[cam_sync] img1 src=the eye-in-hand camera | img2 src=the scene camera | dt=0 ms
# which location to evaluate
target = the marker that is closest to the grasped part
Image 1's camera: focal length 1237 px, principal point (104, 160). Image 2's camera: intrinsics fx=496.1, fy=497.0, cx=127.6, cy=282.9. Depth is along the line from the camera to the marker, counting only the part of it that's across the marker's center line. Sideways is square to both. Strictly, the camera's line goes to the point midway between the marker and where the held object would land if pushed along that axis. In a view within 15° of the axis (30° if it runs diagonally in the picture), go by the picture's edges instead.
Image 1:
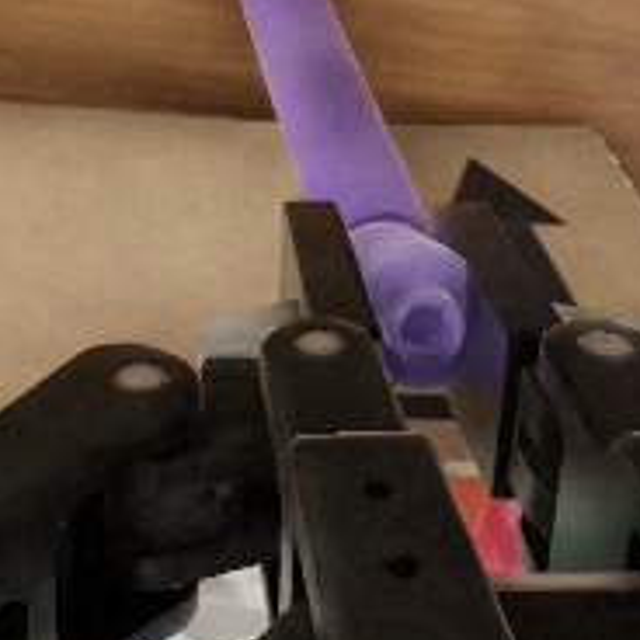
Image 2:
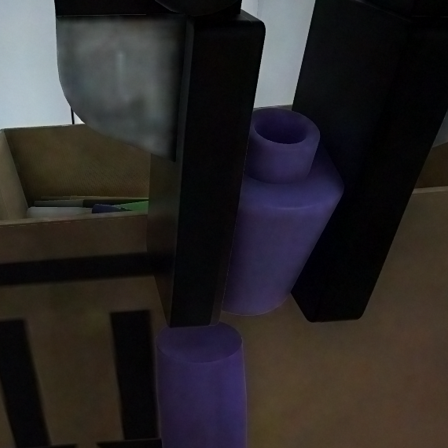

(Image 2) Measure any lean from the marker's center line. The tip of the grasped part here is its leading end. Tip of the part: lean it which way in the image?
Right

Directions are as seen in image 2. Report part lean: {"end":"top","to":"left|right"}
{"end":"top","to":"right"}

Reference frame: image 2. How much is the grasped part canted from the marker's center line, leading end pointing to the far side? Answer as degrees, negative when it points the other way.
24

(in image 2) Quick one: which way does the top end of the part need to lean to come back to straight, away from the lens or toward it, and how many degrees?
Away from the lens, 24°

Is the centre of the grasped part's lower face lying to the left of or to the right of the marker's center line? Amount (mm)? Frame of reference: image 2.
right, 6.5 mm

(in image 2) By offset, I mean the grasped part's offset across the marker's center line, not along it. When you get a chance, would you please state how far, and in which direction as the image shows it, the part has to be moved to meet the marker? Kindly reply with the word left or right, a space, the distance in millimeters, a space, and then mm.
left 6.5 mm

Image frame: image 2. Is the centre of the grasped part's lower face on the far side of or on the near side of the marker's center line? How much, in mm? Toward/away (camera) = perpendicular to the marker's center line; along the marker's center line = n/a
near side, 7.1 mm

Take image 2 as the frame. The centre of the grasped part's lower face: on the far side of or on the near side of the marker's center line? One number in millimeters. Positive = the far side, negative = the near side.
-7.1
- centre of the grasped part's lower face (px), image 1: (381, 277)
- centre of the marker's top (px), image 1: (382, 253)
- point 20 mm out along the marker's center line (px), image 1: (415, 345)
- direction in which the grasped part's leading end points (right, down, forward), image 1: [0.03, -0.16, 0.99]
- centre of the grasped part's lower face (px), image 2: (238, 276)
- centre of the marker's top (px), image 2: (198, 338)
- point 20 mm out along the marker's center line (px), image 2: (195, 233)
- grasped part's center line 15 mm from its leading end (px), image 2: (261, 200)
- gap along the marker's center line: 15.3 mm
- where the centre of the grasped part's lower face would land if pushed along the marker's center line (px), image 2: (236, 360)
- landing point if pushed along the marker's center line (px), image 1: (358, 209)
